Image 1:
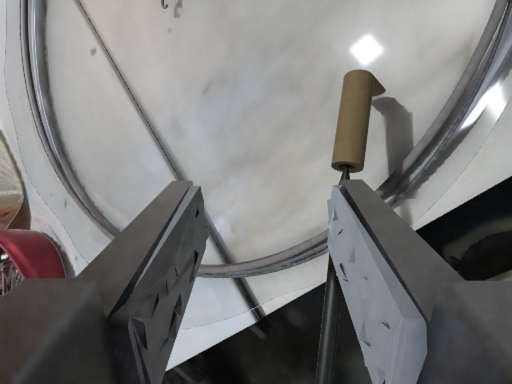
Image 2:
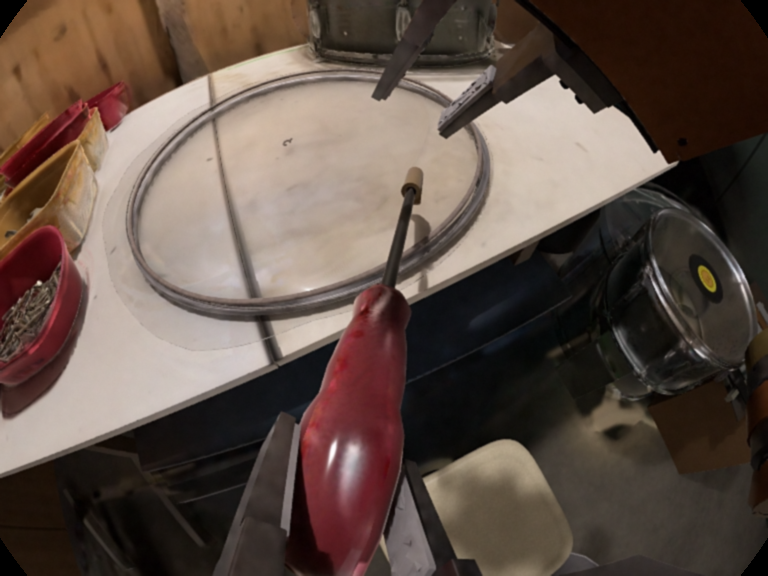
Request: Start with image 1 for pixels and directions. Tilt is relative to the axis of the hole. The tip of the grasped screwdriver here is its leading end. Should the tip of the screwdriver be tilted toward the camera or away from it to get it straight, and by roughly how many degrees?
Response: Away from the camera, 8.3°

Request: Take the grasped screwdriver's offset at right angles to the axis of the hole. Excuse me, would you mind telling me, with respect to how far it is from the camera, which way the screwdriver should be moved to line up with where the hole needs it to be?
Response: Farther from the camera

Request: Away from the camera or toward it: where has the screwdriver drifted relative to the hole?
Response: Toward it

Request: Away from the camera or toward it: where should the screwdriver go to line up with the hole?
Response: Away from it
